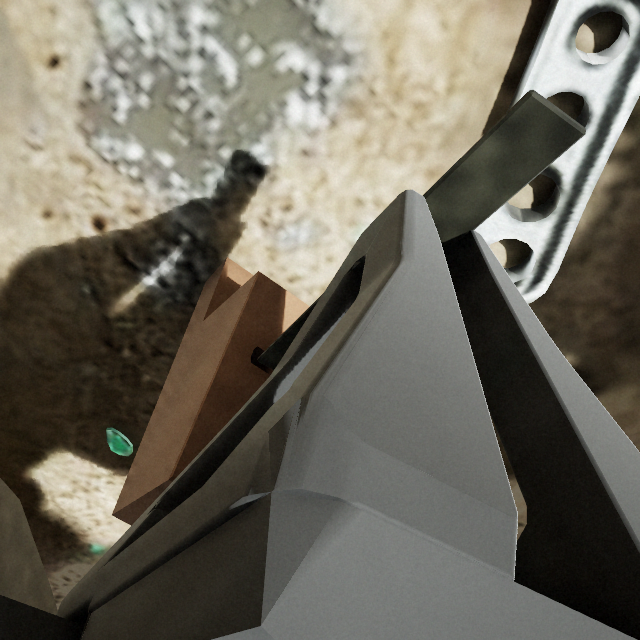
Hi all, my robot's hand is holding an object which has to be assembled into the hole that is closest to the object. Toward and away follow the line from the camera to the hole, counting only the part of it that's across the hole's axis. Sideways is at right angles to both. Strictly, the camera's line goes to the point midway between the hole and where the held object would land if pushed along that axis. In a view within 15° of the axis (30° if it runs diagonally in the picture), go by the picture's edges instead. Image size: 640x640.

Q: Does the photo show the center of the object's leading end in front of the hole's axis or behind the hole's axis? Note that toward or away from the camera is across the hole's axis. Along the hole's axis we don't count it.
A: in front

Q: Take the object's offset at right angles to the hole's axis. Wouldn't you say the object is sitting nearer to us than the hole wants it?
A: Yes

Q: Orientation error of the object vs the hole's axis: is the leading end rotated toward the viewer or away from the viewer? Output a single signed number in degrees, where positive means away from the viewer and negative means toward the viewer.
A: 1

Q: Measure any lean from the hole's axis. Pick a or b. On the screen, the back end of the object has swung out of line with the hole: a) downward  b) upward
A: b

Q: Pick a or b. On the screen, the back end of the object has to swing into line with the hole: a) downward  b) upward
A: a
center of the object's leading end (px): [277, 370]
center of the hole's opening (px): [276, 369]
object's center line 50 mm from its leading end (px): [411, 247]
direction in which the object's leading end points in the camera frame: [-0.51, 0.48, 0.71]
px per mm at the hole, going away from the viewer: 3.2
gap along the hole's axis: 6.8 mm
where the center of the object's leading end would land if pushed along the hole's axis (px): [261, 381]
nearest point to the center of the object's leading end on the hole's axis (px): [292, 358]
